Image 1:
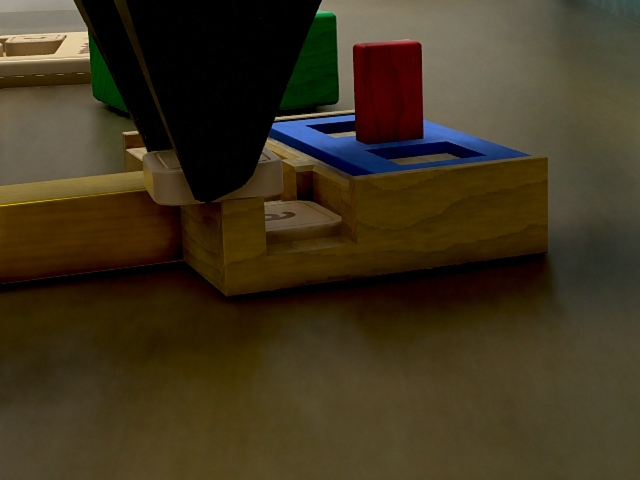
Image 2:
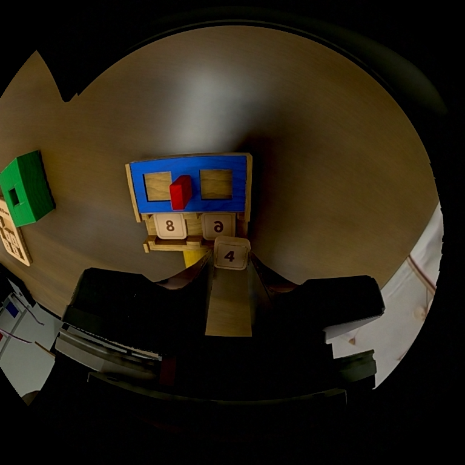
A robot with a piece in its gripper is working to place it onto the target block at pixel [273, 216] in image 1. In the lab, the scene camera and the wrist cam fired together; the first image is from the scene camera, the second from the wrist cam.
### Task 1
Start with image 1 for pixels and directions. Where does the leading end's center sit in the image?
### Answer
(212, 189)

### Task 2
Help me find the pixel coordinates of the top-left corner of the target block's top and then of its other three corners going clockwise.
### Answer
(197, 211), (309, 198), (353, 221), (233, 236)

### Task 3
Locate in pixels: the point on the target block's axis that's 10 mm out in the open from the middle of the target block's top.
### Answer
(271, 173)

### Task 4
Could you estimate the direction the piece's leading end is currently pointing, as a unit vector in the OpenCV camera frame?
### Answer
[0.04, 0.97, 0.23]

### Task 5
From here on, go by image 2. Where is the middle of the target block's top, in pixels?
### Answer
(218, 226)

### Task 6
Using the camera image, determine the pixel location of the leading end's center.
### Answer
(231, 250)

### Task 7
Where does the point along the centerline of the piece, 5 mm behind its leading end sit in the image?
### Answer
(231, 254)

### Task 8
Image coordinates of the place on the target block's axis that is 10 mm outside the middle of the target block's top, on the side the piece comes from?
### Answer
(217, 232)

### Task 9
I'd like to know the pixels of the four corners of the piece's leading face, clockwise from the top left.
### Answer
(215, 234), (251, 238), (245, 265), (213, 261)

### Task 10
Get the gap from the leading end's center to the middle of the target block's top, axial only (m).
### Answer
0.010

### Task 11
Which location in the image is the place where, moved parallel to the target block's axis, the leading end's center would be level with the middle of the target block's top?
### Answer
(231, 243)

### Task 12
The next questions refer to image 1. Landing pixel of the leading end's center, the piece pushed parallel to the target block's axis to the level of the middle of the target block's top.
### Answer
(215, 234)

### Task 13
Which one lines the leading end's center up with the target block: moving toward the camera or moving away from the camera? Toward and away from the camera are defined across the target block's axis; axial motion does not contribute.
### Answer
away

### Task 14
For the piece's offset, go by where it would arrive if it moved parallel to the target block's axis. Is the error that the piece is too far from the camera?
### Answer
No

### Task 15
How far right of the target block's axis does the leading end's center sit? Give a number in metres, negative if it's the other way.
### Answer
-0.013

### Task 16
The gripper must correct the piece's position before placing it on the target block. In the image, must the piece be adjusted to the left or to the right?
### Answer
To the right

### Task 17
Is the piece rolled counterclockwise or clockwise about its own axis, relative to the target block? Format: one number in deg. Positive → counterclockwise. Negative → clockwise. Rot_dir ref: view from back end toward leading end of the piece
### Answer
-7.7

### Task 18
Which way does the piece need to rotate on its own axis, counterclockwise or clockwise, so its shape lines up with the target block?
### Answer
counterclockwise
